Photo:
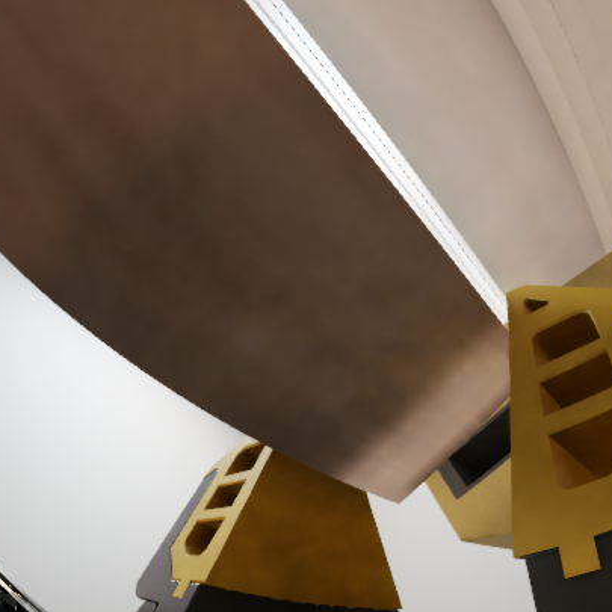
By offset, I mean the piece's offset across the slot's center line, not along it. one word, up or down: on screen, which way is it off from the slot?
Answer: down

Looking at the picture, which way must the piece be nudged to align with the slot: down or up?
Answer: Up

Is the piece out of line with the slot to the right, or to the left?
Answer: left

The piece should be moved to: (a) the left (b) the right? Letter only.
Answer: b

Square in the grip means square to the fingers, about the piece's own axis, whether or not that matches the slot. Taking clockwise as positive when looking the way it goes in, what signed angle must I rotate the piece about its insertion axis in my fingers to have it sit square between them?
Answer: 30°

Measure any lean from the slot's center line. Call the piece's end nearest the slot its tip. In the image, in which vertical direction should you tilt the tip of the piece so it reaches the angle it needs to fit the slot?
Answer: Up

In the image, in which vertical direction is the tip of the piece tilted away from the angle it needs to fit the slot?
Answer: Down

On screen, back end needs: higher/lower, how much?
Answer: Lower, 2°

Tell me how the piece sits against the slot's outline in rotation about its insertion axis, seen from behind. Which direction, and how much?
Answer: Counterclockwise, 6 degrees

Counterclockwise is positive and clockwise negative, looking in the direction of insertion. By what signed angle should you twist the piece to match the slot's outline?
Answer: -6°

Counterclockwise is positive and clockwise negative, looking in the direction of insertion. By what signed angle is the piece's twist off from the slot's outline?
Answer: +6°
